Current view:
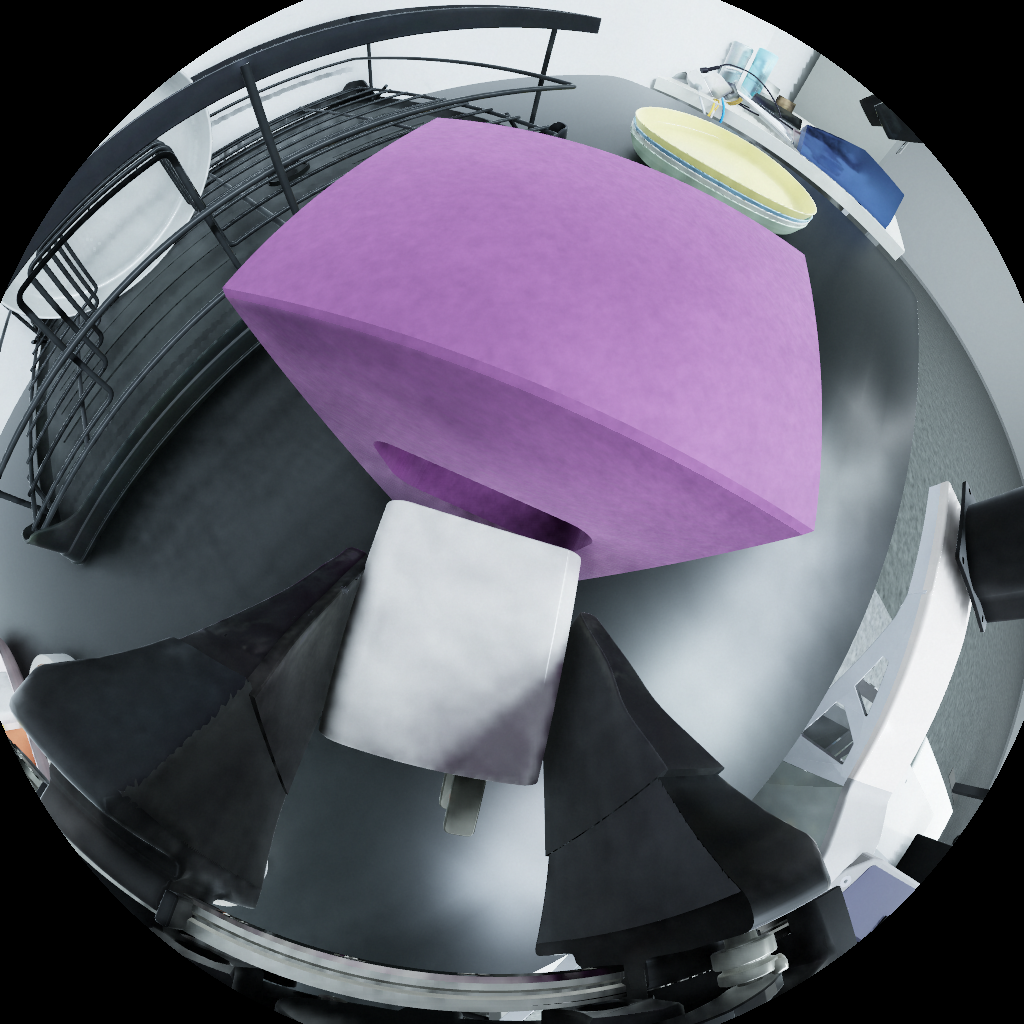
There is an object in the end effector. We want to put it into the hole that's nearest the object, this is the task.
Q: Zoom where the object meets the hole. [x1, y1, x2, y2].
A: [140, 390, 760, 1010]
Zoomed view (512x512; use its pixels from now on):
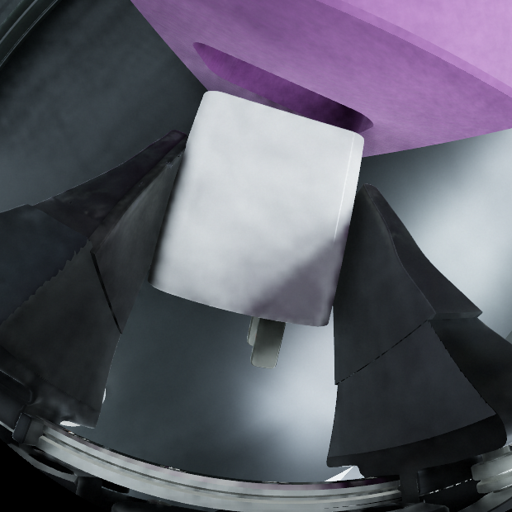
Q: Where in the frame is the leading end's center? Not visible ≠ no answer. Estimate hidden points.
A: (280, 127)
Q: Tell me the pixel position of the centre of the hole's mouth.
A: (280, 93)
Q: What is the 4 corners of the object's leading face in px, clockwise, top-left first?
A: (202, 84), (372, 136), (339, 158), (208, 119)
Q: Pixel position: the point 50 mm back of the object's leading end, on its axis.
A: (236, 299)
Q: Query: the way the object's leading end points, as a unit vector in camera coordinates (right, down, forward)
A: [0.22, -0.88, 0.42]
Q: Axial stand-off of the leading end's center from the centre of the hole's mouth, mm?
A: 7 mm
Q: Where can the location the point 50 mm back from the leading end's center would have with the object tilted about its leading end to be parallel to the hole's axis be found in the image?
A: (213, 279)
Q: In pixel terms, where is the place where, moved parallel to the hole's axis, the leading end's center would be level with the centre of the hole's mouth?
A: (290, 107)
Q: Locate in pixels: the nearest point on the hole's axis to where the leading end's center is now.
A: (269, 116)
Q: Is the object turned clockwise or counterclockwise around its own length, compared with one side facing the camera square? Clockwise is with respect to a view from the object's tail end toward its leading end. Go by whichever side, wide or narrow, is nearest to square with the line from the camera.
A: Clockwise
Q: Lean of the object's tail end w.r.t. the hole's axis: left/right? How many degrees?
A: Right, 8.6°
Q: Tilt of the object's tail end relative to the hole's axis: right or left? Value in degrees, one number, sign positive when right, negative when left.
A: 8.6
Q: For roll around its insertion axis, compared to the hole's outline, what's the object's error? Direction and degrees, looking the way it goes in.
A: Clockwise 5.3°
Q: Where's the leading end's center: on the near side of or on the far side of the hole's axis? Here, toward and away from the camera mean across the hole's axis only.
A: Far side
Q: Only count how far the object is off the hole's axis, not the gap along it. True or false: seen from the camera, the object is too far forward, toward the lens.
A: False
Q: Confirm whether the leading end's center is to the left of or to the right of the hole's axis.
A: Right
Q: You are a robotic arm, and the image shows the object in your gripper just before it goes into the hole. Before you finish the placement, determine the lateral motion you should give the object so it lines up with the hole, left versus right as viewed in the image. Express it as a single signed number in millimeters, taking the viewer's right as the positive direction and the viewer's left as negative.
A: -4 mm
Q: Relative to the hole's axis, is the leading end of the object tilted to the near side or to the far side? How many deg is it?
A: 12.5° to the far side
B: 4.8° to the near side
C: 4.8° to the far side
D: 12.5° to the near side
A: A
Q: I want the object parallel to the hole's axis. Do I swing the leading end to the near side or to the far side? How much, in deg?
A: Near side, 12.5°
